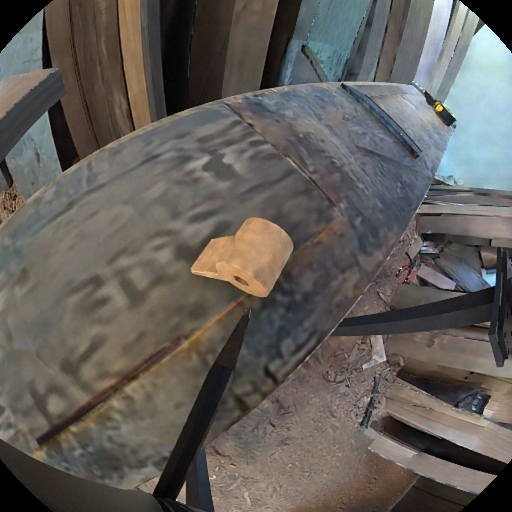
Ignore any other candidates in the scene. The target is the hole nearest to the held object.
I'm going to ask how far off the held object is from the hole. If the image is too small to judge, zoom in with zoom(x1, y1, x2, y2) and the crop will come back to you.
zoom(180, 260, 310, 390)
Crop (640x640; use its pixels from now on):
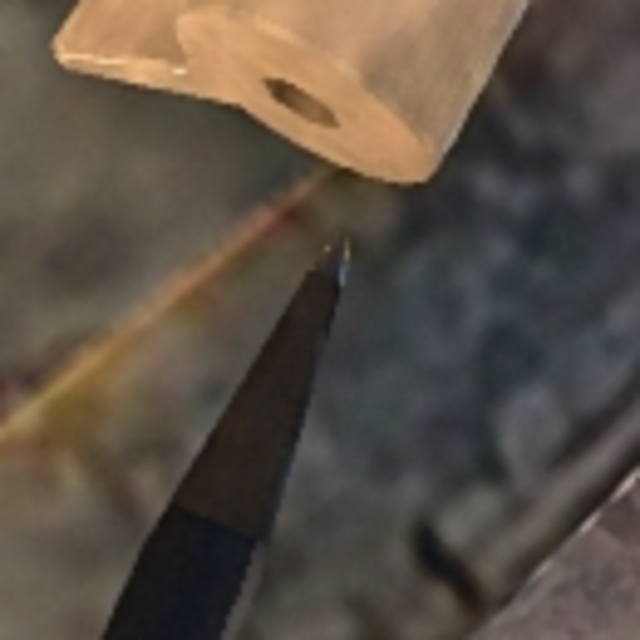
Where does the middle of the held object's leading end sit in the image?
x=342, y=237
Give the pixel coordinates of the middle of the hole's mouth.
x=300, y=102
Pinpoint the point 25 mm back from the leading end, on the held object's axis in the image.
x=187, y=595
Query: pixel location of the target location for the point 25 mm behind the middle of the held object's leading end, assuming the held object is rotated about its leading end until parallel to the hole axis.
x=145, y=569
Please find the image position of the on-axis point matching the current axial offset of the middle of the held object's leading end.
x=250, y=184
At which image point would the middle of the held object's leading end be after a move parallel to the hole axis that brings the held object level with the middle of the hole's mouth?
x=390, y=154
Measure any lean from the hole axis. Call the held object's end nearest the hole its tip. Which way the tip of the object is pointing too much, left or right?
It points too much to the left.
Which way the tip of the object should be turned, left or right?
It should be turned to the right.
